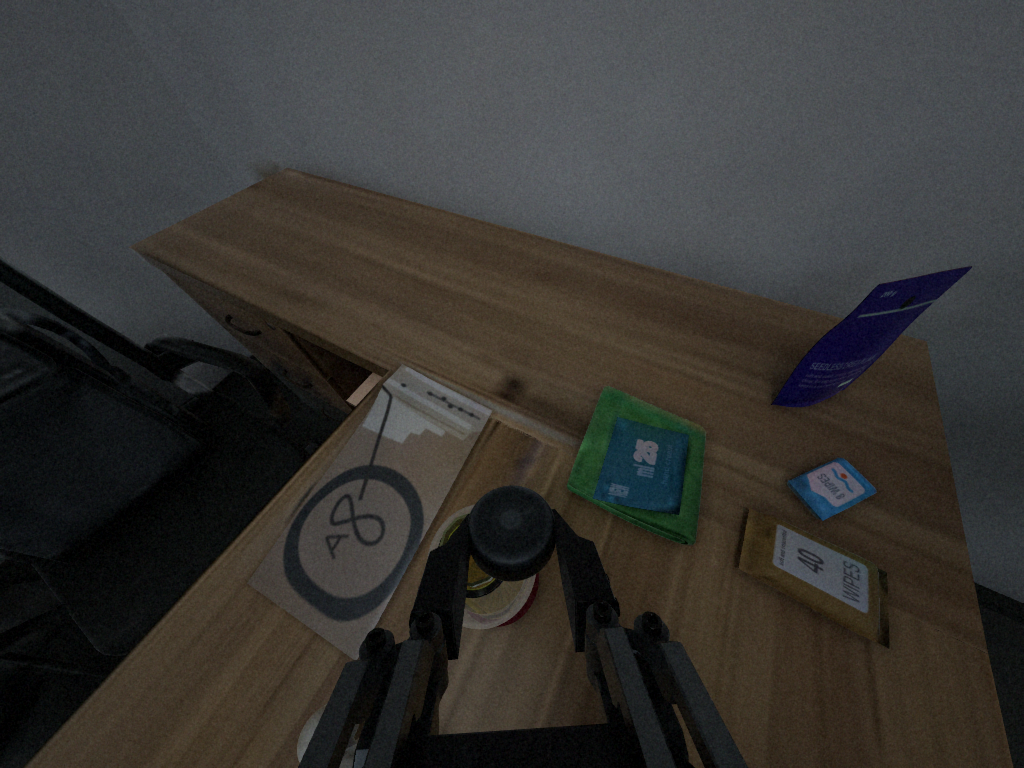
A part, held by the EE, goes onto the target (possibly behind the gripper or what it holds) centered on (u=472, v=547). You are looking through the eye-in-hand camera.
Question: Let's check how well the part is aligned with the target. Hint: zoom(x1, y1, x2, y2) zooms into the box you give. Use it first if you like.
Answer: zoom(370, 420, 600, 650)
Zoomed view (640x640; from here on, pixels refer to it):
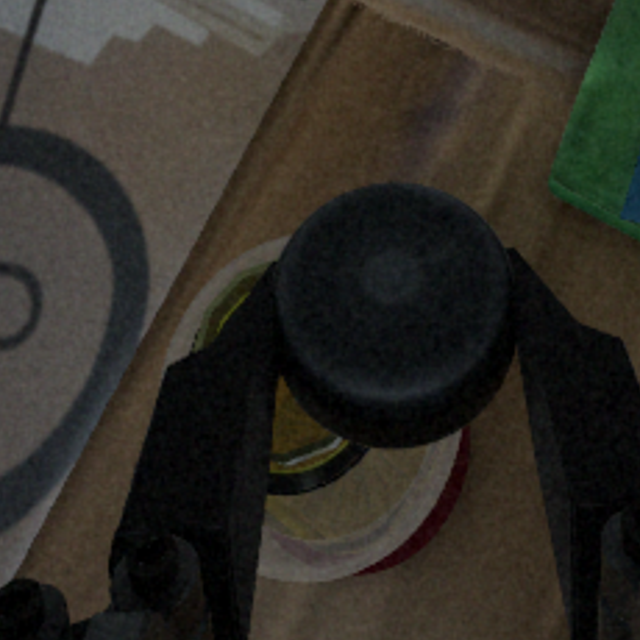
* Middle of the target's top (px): [284, 353]
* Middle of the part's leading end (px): [395, 320]
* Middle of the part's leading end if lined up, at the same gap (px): [266, 334]
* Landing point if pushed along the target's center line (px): [398, 341]
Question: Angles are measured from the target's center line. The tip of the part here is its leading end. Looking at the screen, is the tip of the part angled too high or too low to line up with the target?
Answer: Too low
